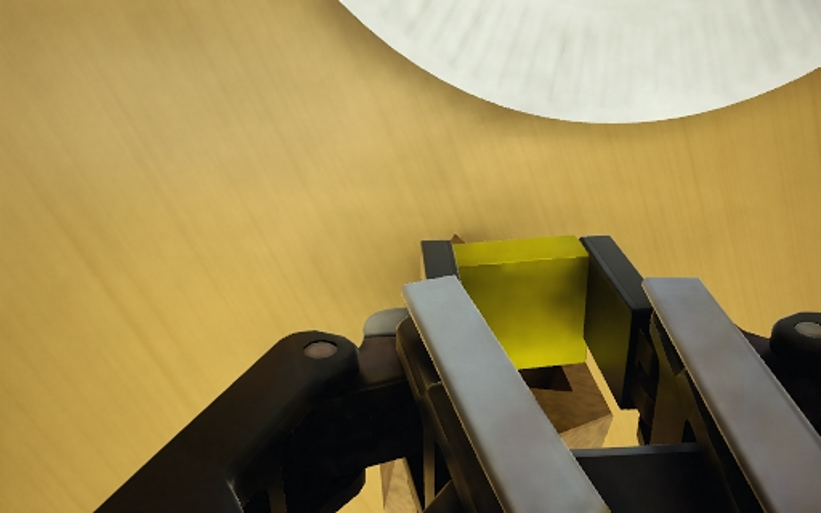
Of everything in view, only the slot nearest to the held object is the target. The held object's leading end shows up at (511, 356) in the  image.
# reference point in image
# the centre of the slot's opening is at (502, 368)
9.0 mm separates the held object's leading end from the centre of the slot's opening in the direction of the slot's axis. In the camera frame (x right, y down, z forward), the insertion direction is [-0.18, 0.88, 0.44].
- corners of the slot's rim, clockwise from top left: (432, 346), (558, 359), (573, 392), (440, 379)
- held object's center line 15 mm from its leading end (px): (513, 298)
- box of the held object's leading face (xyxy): [438, 336, 587, 378]
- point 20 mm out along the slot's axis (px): (522, 299)
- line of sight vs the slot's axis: 57.4°
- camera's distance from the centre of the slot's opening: 19.0 cm
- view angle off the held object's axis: 58.8°
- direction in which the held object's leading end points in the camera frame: [0.02, 0.91, 0.40]
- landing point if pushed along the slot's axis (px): (502, 387)
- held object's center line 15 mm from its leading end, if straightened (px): (527, 301)
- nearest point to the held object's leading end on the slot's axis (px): (510, 338)
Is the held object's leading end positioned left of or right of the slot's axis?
right
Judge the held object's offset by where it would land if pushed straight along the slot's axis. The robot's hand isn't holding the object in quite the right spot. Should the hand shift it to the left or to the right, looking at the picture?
It should shift it to the left.
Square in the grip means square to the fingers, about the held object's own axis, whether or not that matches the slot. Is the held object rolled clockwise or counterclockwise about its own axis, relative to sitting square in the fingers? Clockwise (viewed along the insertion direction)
counterclockwise
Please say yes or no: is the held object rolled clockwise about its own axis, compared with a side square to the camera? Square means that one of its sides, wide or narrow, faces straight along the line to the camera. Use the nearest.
no
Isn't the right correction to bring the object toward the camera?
No
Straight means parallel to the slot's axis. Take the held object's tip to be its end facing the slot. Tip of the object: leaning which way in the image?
Right
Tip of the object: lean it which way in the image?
Left
